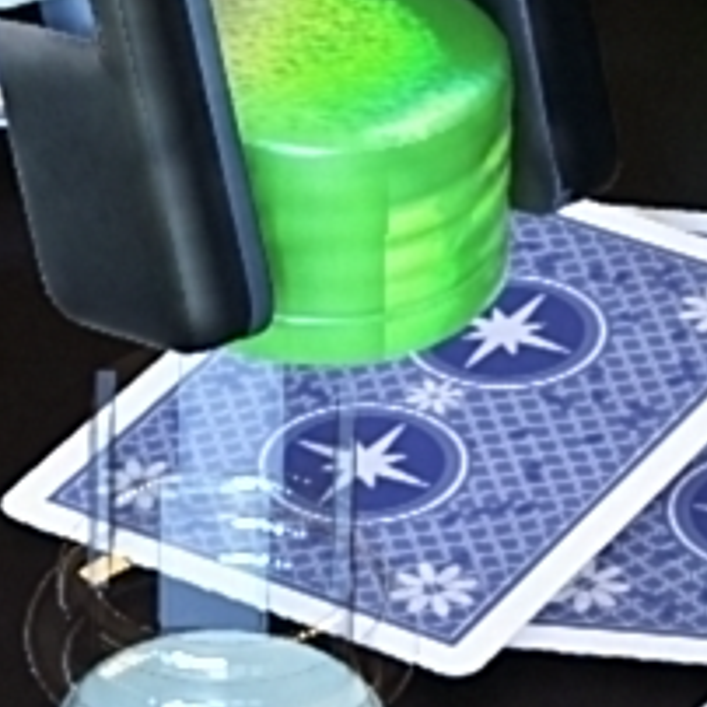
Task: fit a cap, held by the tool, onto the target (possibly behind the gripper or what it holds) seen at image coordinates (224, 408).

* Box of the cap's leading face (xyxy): [138, 160, 508, 368]
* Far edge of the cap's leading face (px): (323, 160)
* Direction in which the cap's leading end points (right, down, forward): [0.02, 0.76, 0.65]
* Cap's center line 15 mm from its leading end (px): (325, 77)
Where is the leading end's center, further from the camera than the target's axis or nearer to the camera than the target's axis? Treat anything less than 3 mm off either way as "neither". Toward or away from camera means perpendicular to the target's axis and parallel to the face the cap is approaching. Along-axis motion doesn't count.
Nearer
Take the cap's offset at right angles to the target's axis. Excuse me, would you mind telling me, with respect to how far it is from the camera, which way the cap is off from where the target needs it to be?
Too near the camera
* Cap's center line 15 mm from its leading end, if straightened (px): (326, 79)
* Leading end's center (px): (323, 262)
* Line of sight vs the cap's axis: 56 degrees
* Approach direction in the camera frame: [0.01, 0.75, 0.66]
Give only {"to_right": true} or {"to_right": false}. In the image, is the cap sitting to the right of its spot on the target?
{"to_right": true}
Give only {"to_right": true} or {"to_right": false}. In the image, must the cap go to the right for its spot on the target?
{"to_right": false}
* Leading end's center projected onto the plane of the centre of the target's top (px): (318, 481)
